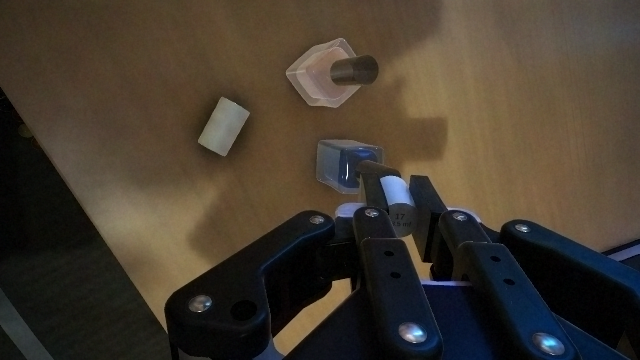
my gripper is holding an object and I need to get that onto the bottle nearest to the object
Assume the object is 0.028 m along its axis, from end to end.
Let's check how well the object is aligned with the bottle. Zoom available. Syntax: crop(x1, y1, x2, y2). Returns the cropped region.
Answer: crop(330, 120, 470, 260)
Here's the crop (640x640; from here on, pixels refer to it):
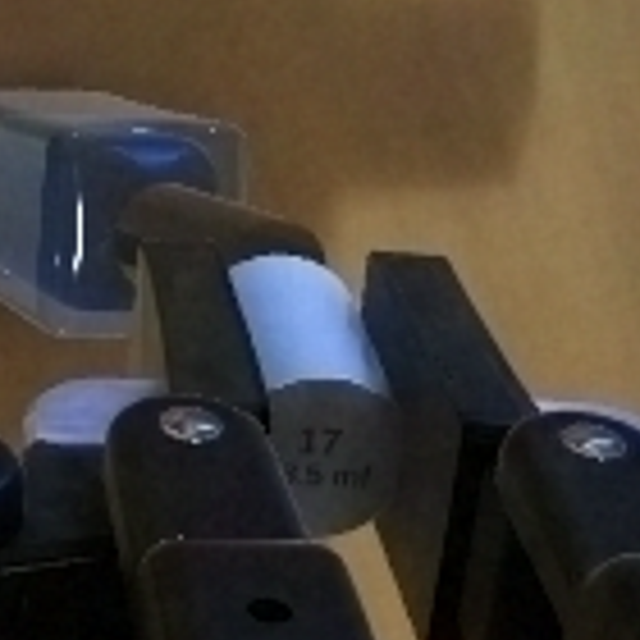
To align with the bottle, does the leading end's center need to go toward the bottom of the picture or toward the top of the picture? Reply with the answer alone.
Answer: up
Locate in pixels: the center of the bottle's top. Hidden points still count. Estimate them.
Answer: (275,279)
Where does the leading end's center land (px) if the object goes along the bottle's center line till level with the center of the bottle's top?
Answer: (237,315)
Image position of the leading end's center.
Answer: (273,331)
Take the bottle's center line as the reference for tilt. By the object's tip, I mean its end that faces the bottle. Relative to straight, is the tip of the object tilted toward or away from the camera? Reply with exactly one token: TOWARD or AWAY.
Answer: AWAY
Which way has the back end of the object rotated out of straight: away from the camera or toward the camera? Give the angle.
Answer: Toward the camera, 18°
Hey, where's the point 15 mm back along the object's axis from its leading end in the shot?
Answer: (295,397)
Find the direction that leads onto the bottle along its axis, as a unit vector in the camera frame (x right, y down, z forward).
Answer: [-0.38, -0.21, 0.90]
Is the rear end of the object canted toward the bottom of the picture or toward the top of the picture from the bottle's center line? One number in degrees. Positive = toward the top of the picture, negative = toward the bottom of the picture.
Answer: -19
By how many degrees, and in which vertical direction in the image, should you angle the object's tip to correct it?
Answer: 19° down
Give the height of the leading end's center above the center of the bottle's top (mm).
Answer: 7
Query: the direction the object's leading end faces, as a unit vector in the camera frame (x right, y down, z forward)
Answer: [0.03, -0.39, 0.92]
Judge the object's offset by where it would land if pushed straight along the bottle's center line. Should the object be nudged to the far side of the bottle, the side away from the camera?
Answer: Yes
